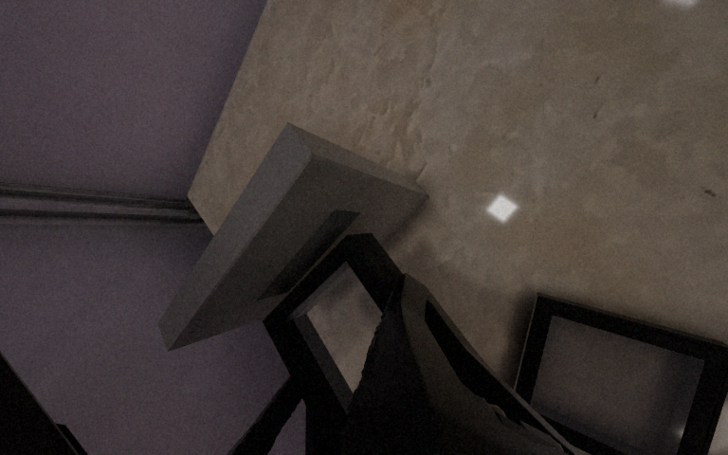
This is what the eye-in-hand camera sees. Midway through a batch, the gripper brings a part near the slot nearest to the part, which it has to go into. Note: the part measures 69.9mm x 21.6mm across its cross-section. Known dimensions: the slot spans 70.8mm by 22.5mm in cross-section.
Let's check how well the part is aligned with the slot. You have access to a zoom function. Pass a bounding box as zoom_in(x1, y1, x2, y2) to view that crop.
zoom_in(190, 140, 430, 380)
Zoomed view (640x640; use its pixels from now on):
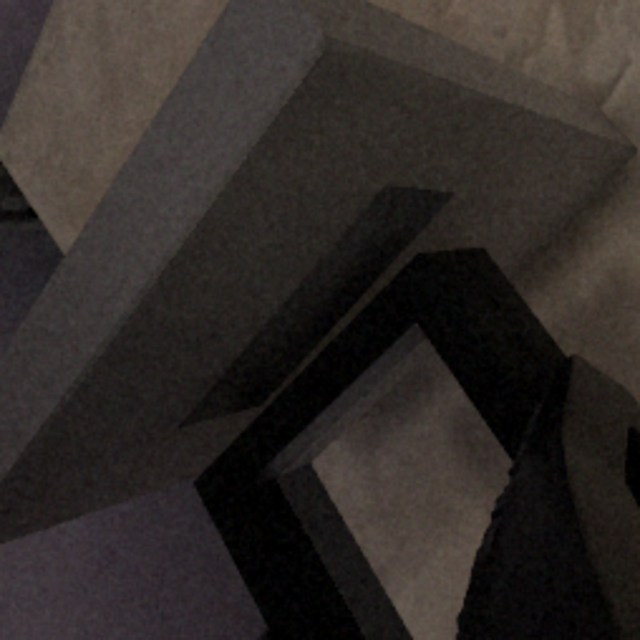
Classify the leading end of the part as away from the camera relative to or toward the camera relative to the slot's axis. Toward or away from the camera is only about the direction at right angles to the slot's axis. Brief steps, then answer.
Leading end at (332, 367), slot at (312, 314)
Gap along the axis ≈ 12.3 mm
Pushed straight in, it lands at (300, 315)
Its miss has a component of 5.2 px toward the camera
Scale that way ≈ 1.95 px/mm
Offset = 5.2 / 1.95 = 2.7 mm
=> toward
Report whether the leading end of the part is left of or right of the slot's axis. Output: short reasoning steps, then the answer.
Leading end at (332, 367), slot at (312, 314)
Gap along the axis ≈ 12.3 mm
Pushed straight in, it lands at (300, 315)
Its miss has a component of 11.2 px left
Scale that way ≈ 5.29 px/mm
Offset = 11.2 / 5.29 = 2.1 mm
=> left
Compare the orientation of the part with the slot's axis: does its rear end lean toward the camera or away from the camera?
away
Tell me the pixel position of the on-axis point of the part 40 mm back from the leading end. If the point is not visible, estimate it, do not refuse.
(454, 561)
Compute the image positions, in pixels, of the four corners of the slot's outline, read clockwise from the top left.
(384, 184), (456, 192), (261, 406), (176, 428)
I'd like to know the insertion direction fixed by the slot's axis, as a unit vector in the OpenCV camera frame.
[-0.57, -0.74, 0.35]
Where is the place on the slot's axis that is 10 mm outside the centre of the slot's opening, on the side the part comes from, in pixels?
(338, 354)
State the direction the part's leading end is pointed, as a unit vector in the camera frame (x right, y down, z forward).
[-0.57, -0.76, 0.31]
